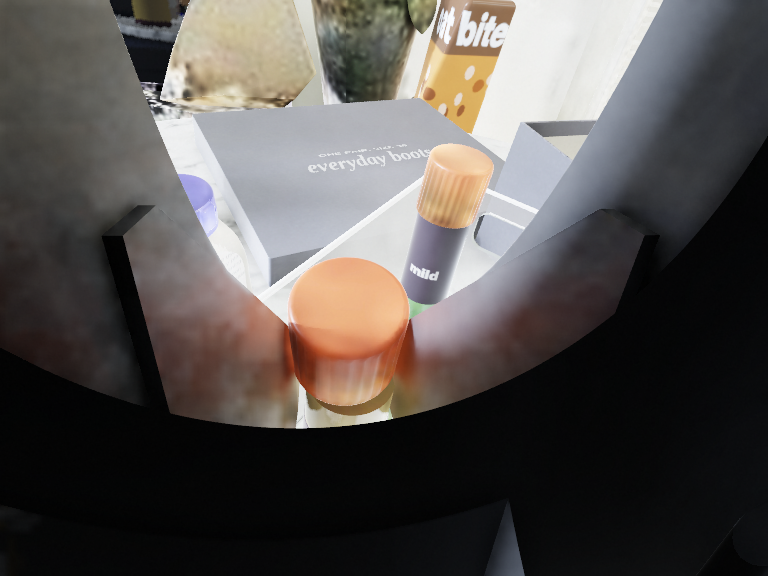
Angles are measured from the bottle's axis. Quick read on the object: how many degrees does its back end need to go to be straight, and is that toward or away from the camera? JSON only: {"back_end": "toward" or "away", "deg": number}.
{"back_end": "away", "deg": 10}
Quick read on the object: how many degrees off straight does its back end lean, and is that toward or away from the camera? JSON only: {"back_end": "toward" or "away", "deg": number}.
{"back_end": "toward", "deg": 10}
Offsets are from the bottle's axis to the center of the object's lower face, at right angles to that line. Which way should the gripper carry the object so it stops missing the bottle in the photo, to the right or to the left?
It should carry it to the right.
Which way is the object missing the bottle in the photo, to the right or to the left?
It's missing it to the left.
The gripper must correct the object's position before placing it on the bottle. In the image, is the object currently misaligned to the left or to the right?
To the left
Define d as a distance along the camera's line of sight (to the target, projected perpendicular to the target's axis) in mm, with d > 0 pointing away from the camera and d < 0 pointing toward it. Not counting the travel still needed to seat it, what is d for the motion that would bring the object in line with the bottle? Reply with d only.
-2.4
